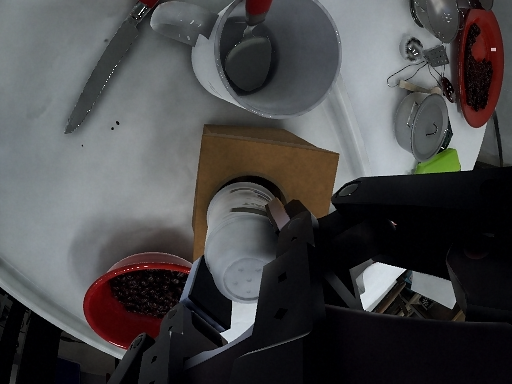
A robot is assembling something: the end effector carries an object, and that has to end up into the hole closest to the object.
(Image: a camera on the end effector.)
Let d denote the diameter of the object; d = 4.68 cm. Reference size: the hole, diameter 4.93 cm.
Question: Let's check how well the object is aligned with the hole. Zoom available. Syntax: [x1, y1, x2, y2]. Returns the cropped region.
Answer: [160, 130, 350, 320]
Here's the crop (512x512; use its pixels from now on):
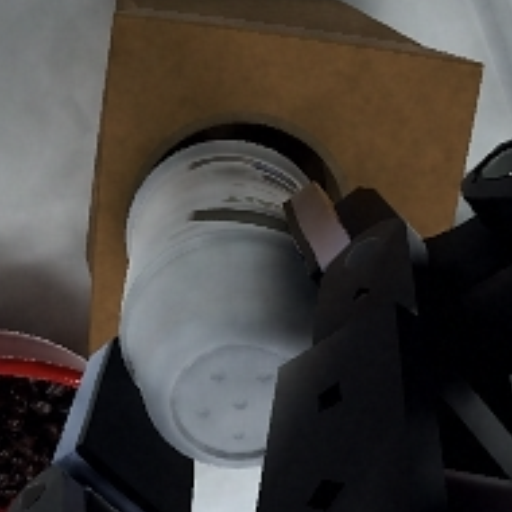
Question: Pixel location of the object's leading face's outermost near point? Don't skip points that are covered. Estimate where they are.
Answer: (219, 139)
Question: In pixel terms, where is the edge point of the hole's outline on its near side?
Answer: (233, 122)
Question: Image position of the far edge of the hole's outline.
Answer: (247, 320)
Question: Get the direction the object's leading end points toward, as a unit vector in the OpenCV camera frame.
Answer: [-0.07, -0.22, 0.97]
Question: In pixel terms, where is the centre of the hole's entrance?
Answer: (240, 226)
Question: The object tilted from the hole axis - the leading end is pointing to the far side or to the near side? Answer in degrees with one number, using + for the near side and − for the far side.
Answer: -1.3
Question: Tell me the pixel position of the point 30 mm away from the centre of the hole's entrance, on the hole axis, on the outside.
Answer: (246, 277)
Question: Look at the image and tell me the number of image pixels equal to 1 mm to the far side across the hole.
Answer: 4.0
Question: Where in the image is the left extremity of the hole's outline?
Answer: (136, 233)
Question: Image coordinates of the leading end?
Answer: (226, 237)
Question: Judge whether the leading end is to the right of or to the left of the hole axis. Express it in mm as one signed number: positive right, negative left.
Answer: -3.5
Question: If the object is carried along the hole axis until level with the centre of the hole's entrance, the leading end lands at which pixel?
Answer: (226, 236)
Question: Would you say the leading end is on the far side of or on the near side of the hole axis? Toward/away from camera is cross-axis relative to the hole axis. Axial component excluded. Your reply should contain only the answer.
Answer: far side
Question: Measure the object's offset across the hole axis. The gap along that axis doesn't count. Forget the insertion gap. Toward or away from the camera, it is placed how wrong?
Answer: Too far away from the camera
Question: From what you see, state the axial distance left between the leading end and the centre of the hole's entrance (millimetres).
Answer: 0.7 mm
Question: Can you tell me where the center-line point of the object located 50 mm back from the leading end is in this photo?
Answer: (234, 333)
